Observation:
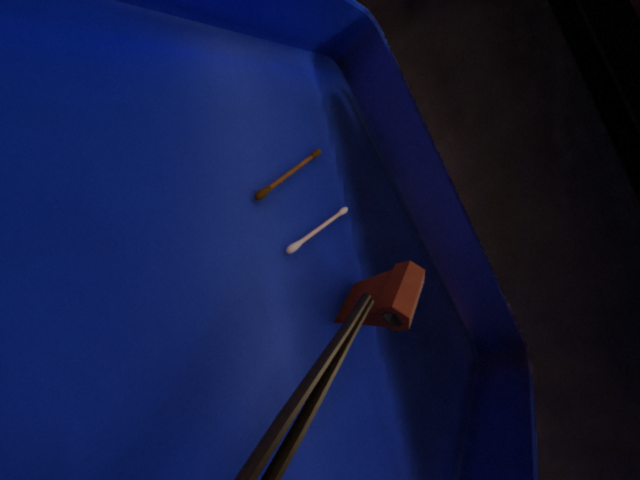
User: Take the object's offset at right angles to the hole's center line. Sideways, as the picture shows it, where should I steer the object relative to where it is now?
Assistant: Further right
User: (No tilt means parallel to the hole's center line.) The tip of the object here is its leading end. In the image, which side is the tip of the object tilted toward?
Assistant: Right
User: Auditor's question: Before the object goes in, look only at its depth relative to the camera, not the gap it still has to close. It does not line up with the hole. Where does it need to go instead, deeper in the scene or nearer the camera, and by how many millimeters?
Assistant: Deeper in the scene, 14.9 mm
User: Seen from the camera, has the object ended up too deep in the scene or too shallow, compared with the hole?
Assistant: Too shallow
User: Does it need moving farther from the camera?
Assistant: Yes.
